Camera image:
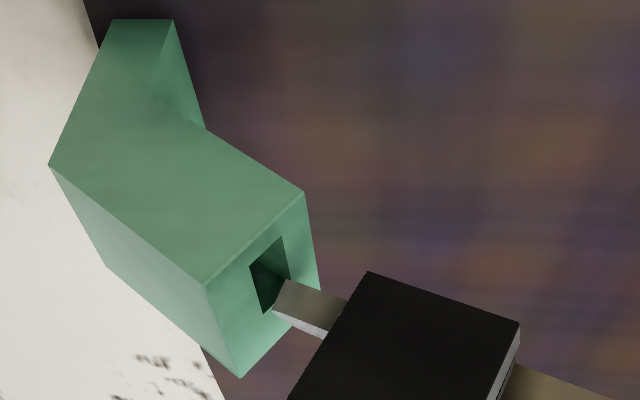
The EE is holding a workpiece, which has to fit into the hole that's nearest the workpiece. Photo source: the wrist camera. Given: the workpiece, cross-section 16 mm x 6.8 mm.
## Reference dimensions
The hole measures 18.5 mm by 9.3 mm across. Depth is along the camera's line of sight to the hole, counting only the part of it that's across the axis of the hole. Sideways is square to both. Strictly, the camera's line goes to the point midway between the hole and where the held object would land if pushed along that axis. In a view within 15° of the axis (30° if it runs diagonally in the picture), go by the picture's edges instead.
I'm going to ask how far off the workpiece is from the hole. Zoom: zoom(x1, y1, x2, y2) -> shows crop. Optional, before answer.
zoom(190, 210, 360, 380)
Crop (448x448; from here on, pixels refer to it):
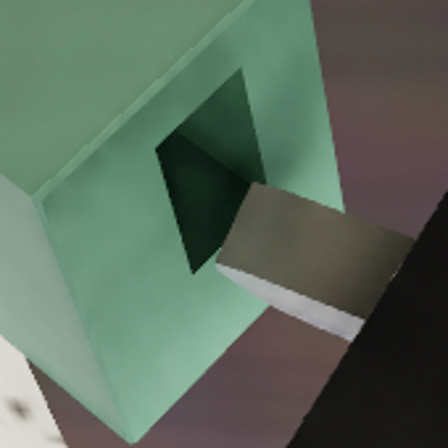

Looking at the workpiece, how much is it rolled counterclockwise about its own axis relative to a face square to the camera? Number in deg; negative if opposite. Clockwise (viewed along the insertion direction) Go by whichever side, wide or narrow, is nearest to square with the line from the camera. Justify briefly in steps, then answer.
Across its leading end, its midline runs from (232, 280) to (268, 202)
Square to the camera, that would run from (234, 281) to (265, 201)
So it's rolled about 8° clockwise
Answer: -8

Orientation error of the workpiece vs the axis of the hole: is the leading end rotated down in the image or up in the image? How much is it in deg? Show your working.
Leading end at (250, 241)
10 mm back along its center line: (357, 283)
If it were straight, that would be at (344, 310)
The difference has a component of 29.9 px up in the image
At about 13.1 px/mm, that's 29.9 / 13.1 = 2.3 mm
Its tail end leans asin(2.3 / 10) = 13° that way, so its leading end points down in the image
Answer: Down, 13°

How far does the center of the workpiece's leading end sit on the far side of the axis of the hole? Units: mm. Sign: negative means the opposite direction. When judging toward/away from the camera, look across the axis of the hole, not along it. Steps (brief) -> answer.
Leading end at (250, 241), hole at (216, 174)
Gap along the axis ≈ 2.8 mm
Pushed straight in, it lands at (224, 222)
Its miss has a component of 35.0 px farther from the camera
Scale that way ≈ 5.74 px/mm
Offset = 35.0 / 5.74 = 6.1 mm
Answer: +6.1

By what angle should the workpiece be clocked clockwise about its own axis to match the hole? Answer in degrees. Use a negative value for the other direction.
+19

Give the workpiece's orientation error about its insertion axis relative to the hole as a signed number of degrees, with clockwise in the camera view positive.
-19°

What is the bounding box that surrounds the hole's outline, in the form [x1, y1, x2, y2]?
[154, 66, 270, 275]

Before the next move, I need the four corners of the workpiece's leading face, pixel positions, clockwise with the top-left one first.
(236, 175), (297, 227), (262, 302), (198, 256)
